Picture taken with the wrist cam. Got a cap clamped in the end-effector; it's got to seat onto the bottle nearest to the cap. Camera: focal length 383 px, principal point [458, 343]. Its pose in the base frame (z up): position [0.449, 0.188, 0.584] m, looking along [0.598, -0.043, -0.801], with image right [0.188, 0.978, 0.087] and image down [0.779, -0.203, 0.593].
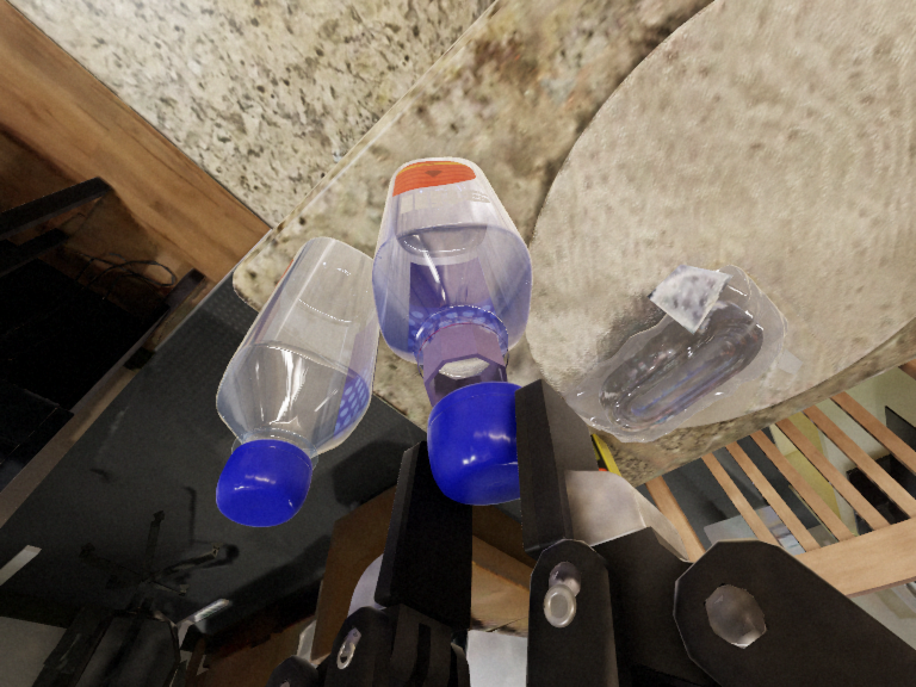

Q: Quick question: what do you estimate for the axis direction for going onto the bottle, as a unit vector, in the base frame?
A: [0.00, 0.00, -1.00]

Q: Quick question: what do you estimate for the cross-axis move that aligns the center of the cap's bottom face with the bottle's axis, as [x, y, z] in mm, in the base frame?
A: [0.9, -3.4, 0.0]

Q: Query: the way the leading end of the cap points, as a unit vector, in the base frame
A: [-0.18, 0.00, -0.98]

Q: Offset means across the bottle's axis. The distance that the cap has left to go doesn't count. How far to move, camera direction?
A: 1.0 mm away from the camera.

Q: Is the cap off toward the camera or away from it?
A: toward

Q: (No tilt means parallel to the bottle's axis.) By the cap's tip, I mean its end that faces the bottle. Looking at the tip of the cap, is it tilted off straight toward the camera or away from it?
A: Toward

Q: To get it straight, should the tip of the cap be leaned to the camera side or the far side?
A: Lean it 11° to the far side.

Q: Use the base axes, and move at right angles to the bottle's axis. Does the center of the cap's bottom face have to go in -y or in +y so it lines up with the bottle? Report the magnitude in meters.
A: -y, 0.0034 m

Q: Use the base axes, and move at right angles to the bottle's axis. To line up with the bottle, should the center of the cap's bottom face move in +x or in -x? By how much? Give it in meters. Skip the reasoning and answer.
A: +x, 0.0009 m

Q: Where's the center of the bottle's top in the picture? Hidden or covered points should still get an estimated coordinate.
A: [467, 387]

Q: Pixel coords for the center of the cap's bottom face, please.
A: [483, 413]

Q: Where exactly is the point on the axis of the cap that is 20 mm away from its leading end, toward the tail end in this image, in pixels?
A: [497, 483]

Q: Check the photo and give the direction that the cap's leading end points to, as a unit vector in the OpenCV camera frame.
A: [-0.12, -0.73, 0.68]

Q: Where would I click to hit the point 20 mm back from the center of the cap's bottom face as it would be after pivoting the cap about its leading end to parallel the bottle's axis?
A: [495, 476]

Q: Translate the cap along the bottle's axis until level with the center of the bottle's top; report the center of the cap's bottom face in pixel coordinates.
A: [477, 383]

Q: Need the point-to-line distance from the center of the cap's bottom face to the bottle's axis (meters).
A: 0.0035 m
